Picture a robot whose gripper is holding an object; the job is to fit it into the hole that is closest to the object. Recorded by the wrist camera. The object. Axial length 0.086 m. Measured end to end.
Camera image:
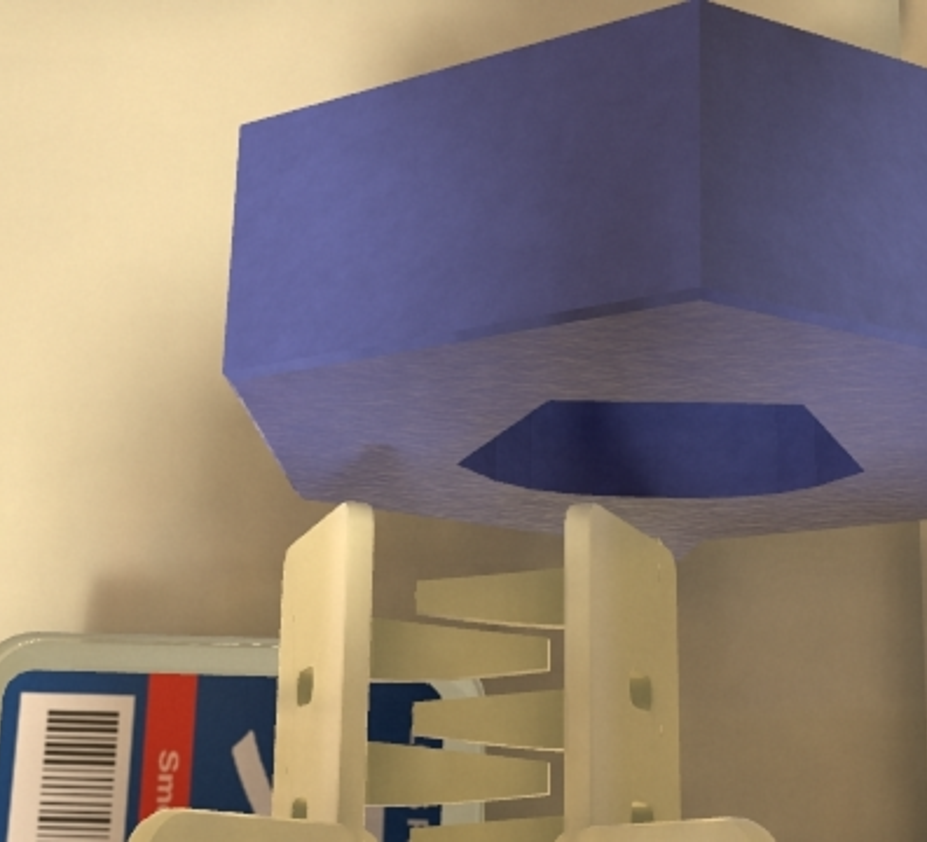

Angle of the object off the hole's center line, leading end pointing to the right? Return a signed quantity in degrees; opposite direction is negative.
-1
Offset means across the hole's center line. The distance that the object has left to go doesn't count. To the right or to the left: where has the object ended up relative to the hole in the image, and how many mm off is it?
To the left, 15.4 mm
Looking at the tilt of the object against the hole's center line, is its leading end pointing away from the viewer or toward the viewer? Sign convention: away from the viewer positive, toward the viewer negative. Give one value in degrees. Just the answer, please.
1
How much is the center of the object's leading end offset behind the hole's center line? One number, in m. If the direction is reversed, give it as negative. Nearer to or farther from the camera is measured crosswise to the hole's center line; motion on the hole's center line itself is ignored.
-0.0014
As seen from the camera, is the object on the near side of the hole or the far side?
near
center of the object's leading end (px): (477, 535)
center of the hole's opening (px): (662, 454)
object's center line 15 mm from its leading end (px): (474, 717)
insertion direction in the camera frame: [0.03, -0.96, 0.27]
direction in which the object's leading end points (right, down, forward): [0.02, -0.96, 0.28]
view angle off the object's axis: 77 degrees
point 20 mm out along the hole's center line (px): (662, 692)
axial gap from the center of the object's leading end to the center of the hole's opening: 0.0076 m
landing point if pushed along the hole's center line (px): (479, 447)
